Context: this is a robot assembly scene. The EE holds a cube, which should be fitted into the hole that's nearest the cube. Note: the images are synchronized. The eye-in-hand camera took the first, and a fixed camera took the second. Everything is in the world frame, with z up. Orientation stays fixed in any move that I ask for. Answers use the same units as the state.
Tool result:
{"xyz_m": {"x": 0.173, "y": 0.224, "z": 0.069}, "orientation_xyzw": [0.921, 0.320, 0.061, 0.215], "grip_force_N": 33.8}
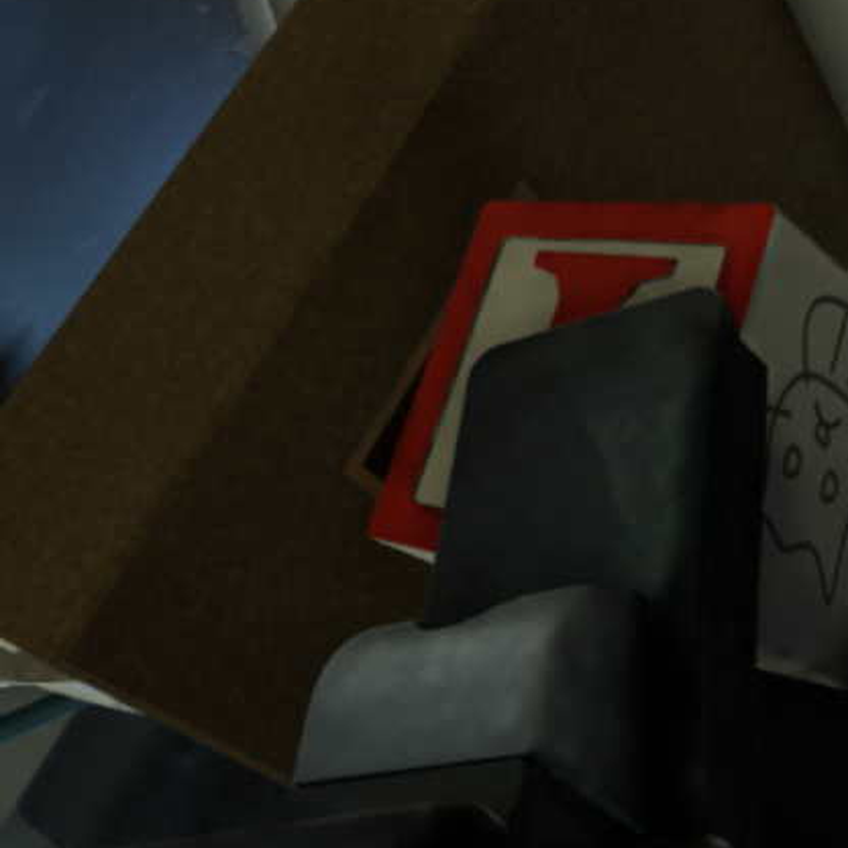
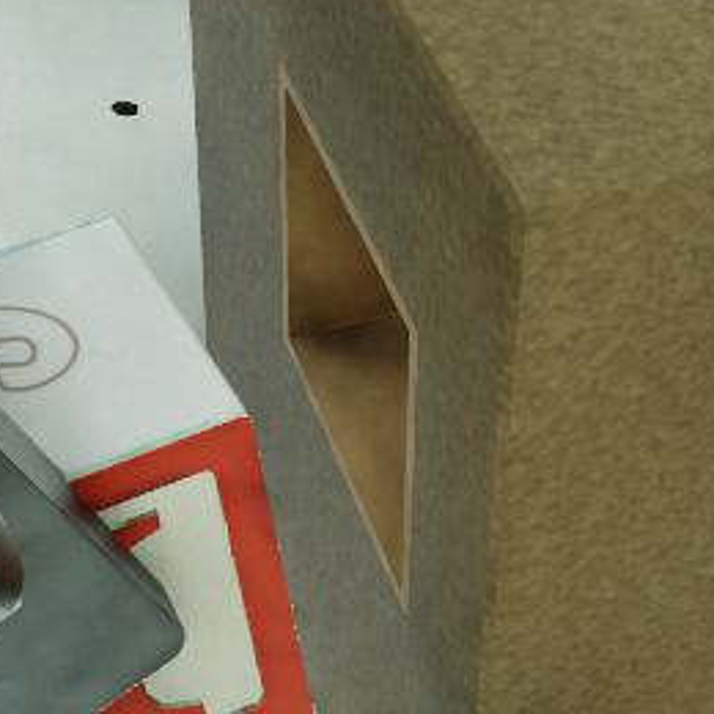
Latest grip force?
33.8 N

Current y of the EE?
0.224 m
